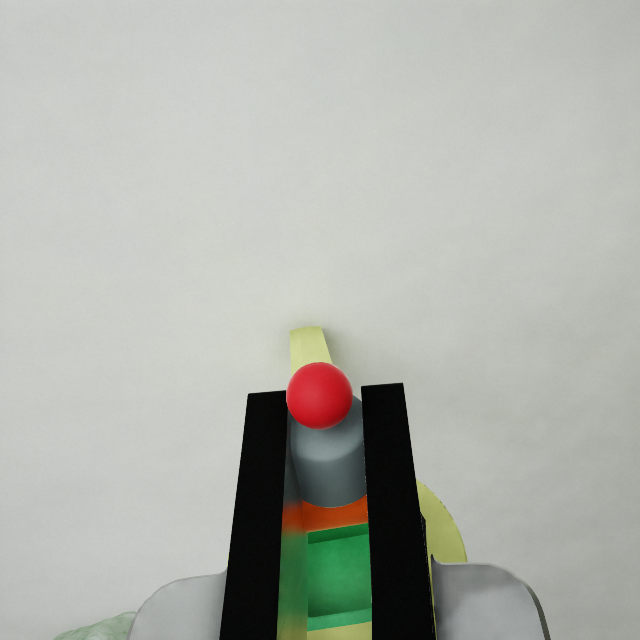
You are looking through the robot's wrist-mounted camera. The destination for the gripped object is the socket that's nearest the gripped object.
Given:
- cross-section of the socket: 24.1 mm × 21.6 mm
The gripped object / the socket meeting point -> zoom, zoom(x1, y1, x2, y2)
zoom(180, 290, 530, 640)
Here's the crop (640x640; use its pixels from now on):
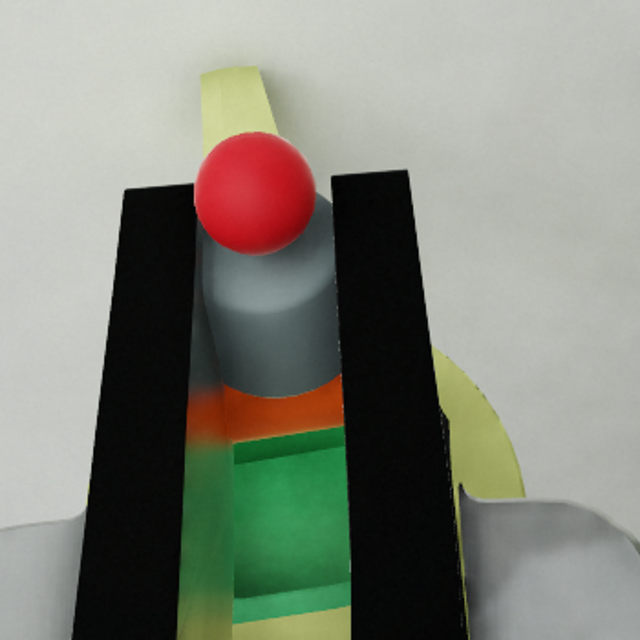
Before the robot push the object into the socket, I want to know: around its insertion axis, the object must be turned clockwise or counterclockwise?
Counterclockwise
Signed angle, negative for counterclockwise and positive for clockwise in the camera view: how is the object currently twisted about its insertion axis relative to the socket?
2°
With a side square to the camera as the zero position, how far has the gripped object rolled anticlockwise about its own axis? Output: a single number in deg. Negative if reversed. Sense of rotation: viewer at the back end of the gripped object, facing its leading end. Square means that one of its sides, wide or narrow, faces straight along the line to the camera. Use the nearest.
-3
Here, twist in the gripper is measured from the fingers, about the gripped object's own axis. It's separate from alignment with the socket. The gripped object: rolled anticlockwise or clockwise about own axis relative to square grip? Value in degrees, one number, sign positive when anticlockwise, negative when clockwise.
6
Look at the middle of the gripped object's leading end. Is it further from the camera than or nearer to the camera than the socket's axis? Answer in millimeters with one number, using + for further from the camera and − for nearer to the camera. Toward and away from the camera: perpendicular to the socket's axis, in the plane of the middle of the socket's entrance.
0.4
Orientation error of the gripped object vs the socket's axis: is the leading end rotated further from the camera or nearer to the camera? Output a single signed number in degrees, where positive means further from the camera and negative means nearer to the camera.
0
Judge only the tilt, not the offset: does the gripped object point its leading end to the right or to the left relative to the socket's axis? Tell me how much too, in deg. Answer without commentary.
3° right
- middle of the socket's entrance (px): [302, 488]
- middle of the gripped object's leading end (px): [289, 367]
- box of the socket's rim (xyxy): [188, 385, 432, 607]
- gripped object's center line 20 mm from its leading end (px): [264, 238]
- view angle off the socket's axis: 26°
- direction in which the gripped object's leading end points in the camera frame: [0.13, 0.75, 0.65]
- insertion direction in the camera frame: [0.08, 0.75, 0.65]
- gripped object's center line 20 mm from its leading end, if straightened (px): [276, 237]
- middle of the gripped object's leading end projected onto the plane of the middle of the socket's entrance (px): [301, 484]
